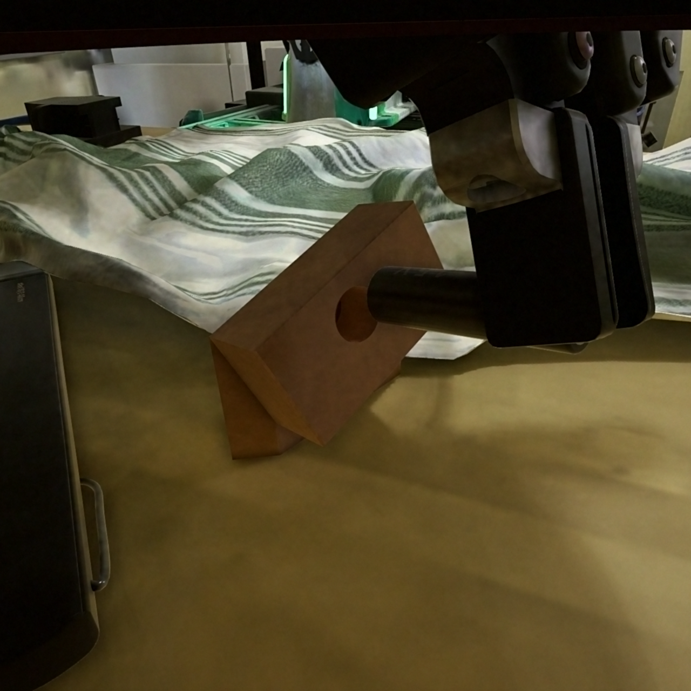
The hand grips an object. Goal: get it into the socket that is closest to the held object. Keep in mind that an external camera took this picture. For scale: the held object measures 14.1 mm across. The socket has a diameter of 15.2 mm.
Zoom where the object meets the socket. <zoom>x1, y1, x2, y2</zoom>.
<zoom>240, 180, 480, 420</zoom>
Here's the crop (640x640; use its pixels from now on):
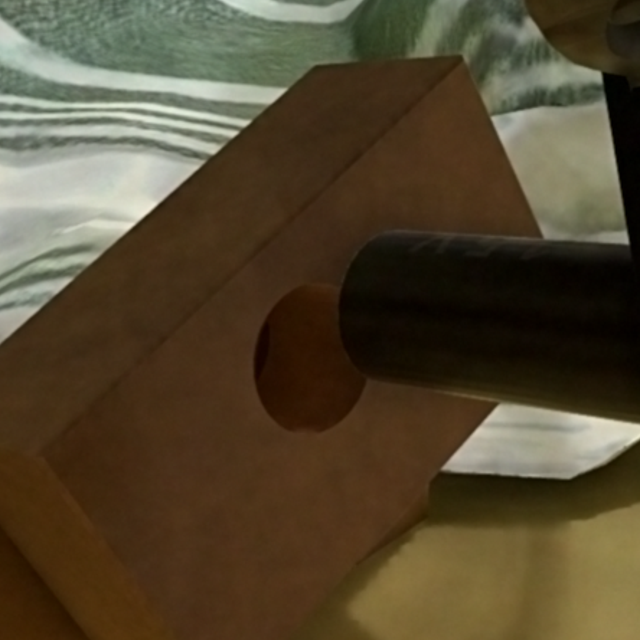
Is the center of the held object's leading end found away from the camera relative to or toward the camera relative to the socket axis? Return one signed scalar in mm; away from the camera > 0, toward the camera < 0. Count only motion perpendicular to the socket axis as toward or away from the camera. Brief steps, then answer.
Leading end at [376, 305], socket at [314, 359]
Gap along the axis ≈ 10.0 mm
Pushed straight in, it lands at [308, 297]
Its miss has a component of 14.9 px toward the camera
Scale that way ≈ 7.71 px/mm
Offset = 14.9 / 7.71 = 1.9 mm
Final answer: -1.9
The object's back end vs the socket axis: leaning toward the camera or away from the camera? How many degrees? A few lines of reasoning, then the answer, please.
Leading end at [376, 305]
20 mm back along its center line: [553, 325]
If it were straight, that would be at [537, 326]
The difference has a component of 15.8 px away from the camera
At about 7.99 px/mm, that's 15.8 / 7.99 = 2.0 mm
Its back end leans asin(2.0 / 20) = 6° that way, so its leading end points toward the camera
Final answer: Away, 6°
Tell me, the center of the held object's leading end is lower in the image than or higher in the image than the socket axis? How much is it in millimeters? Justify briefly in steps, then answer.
Leading end at [376, 305], socket at [314, 359]
Gap along the axis ≈ 10.0 mm
Pushed straight in, it lands at [308, 297]
Its miss has a component of 60.6 px up in the image
Scale that way ≈ 10.07 px/mm
Offset = 60.6 / 10.07 = 6.0 mm
Final answer: Higher, 6.0 mm
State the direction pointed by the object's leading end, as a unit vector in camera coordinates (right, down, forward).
[-0.69, -0.15, 0.70]
